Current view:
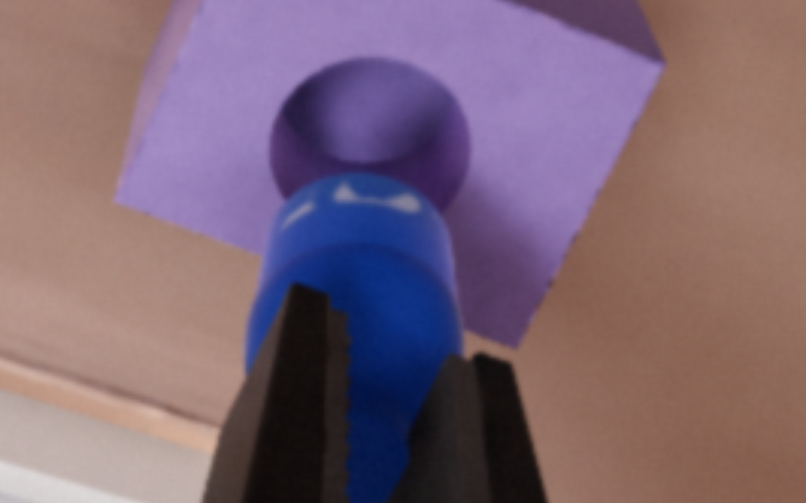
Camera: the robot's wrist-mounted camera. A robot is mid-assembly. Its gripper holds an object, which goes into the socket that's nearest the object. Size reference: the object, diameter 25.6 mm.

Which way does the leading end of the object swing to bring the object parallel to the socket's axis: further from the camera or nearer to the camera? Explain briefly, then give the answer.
Leading end at (358, 249)
30 mm back along its center line: (352, 401)
If it were straight, that would be at (363, 380)
The difference has a component of 21.1 px further from the camera
At about 7.75 px/mm, that's 21.1 / 7.75 = 2.7 mm
Its tail end leans asin(2.7 / 30) = 5° that way, so its leading end points nearer to the camera
So: Further
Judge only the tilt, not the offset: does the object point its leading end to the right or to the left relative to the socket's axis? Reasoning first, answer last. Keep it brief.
Leading end at (358, 249)
30 mm back along its center line: (352, 401)
If it were straight, that would be at (363, 380)
The difference has a component of 12.0 px to the left
At about 8.99 px/mm, that's 12.0 / 8.99 = 1.3 mm
Its tail end leans asin(1.3 / 30) = 2° that way, so its leading end points to the right
So: Right
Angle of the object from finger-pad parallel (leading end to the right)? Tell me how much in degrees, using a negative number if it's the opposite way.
-2
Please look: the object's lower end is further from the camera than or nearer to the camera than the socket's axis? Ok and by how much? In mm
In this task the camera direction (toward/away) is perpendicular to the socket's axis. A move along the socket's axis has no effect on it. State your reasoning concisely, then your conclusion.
Leading end at (358, 249), socket at (370, 150)
Gap along the axis ≈ 17.6 mm
Pushed straight in, it lands at (355, 186)
Its miss has a component of 35.3 px further from the camera
Scale that way ≈ 6.69 px/mm
Offset = 35.3 / 6.69 = 5.3 mm
So: Further, 5.3 mm
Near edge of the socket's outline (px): (366, 57)
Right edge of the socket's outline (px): (471, 145)
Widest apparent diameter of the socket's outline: 202 px
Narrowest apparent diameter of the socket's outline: 182 px
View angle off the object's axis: 34°
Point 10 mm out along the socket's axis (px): (372, 184)
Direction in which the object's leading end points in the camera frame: [-0.02, -0.42, 0.91]
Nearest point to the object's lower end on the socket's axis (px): (374, 211)
